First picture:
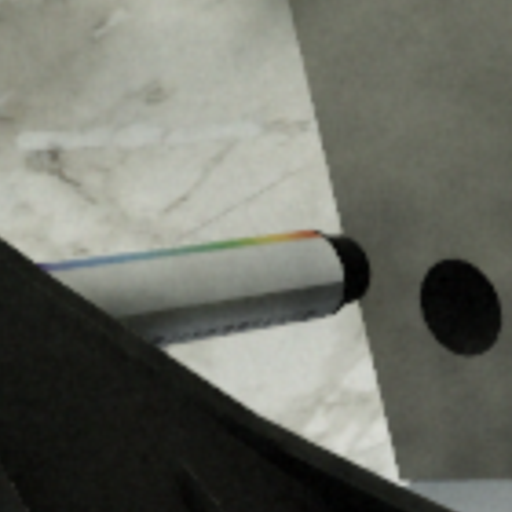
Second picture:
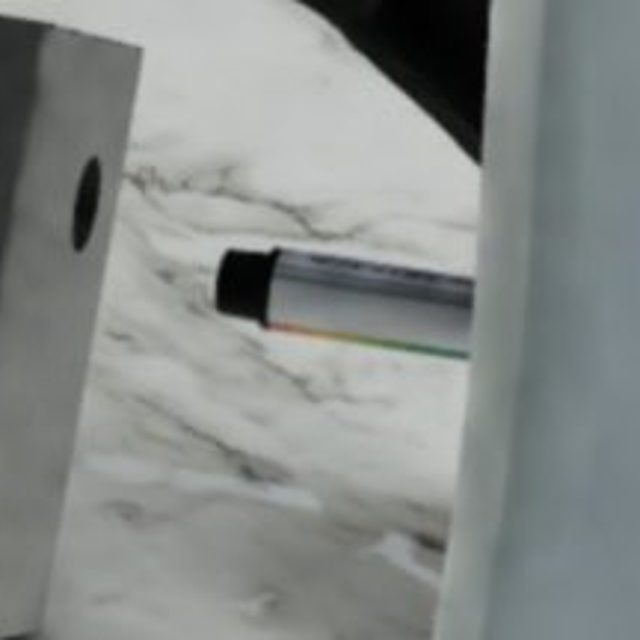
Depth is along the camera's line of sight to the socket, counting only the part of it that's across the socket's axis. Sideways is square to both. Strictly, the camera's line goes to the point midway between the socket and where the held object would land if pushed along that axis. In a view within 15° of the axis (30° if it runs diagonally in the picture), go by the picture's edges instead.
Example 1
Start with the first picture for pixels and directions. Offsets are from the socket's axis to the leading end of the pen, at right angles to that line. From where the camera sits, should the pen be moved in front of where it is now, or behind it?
in front
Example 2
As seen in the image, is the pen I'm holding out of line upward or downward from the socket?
upward
